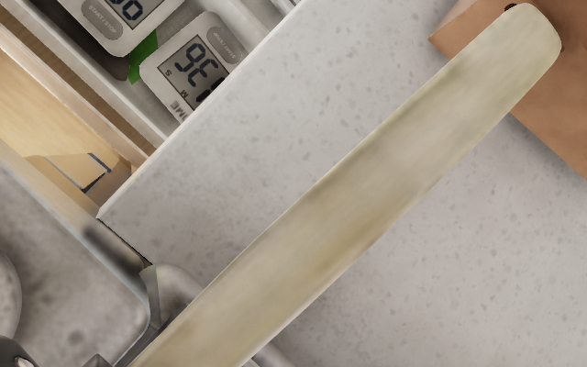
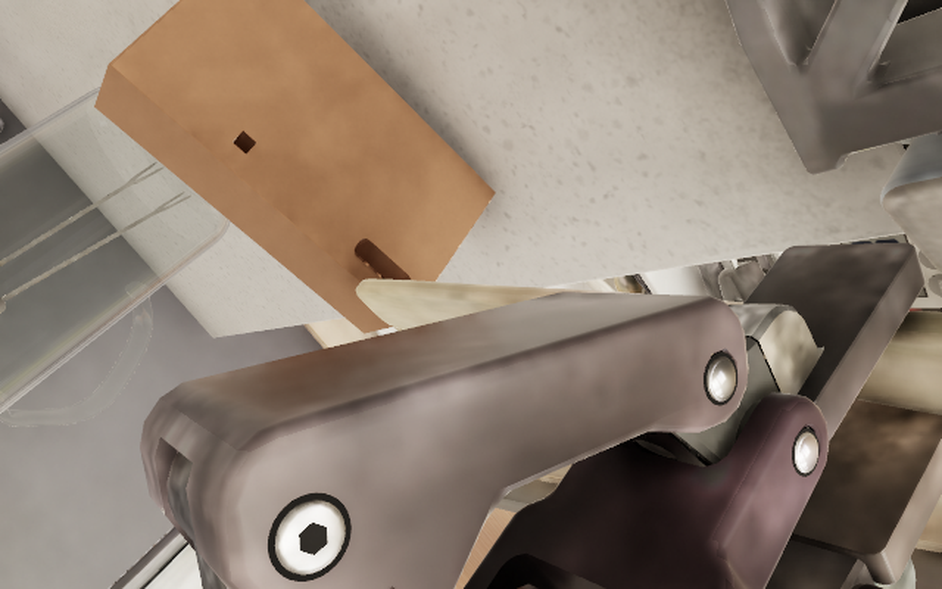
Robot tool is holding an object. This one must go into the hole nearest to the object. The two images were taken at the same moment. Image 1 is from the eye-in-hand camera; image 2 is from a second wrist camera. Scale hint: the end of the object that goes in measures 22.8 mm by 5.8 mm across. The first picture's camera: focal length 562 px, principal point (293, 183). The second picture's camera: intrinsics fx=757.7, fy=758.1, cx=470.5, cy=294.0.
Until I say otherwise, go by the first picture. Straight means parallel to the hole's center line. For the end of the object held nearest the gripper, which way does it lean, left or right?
left
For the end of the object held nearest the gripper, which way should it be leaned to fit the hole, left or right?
right
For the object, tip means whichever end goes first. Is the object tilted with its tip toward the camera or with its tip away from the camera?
It's tilted 8° with its tip away from the camera.
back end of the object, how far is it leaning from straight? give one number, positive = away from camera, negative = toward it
-8°
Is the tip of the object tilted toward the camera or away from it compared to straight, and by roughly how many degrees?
Away from the camera, 8°
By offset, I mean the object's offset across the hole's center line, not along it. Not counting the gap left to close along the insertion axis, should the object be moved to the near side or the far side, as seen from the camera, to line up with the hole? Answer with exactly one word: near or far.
far
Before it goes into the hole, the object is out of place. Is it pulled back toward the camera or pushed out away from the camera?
Pulled back
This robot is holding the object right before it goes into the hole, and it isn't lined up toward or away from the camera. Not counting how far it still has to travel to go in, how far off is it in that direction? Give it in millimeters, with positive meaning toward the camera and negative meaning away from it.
+16 mm
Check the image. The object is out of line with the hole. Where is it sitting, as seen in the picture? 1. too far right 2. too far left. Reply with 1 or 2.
1
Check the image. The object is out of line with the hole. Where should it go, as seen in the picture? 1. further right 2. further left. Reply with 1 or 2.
2
